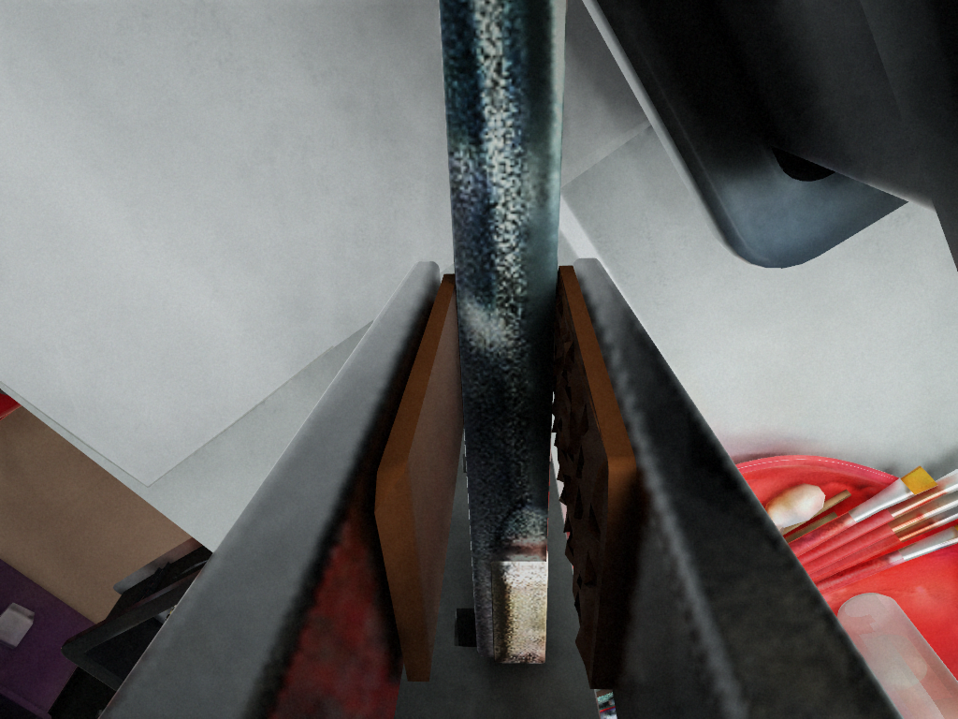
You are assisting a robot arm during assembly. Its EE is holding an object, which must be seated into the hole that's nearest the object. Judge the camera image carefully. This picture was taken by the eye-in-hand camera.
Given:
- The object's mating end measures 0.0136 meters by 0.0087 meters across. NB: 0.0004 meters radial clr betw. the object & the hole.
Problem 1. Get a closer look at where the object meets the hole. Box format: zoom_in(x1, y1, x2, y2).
zoom_in(380, 459, 640, 719)
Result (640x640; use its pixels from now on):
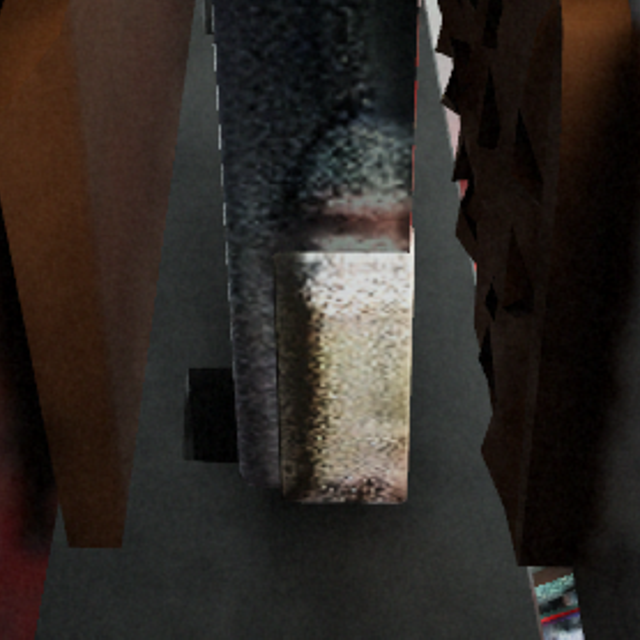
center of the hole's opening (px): (266, 412)
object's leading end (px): (325, 461)
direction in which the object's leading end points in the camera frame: [0.03, 0.89, 0.46]
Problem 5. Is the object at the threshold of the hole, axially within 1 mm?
yes
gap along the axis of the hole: 0.0006 m
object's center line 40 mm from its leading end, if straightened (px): (321, 93)
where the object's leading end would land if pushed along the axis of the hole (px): (325, 466)
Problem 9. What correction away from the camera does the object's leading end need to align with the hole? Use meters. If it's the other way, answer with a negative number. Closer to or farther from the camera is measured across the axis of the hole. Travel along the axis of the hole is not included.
0.0052
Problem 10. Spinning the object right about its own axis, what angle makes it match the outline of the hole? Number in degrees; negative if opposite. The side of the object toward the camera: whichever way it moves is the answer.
2.1
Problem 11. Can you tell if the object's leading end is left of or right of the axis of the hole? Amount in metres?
right, 0.0049 m
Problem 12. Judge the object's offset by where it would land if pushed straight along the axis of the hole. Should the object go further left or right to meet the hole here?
left
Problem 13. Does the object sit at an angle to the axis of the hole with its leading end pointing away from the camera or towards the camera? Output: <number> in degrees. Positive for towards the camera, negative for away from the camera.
0.4
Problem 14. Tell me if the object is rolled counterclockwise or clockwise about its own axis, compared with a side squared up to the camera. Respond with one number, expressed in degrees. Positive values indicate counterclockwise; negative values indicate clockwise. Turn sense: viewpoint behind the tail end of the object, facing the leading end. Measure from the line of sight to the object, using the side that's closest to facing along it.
0.2
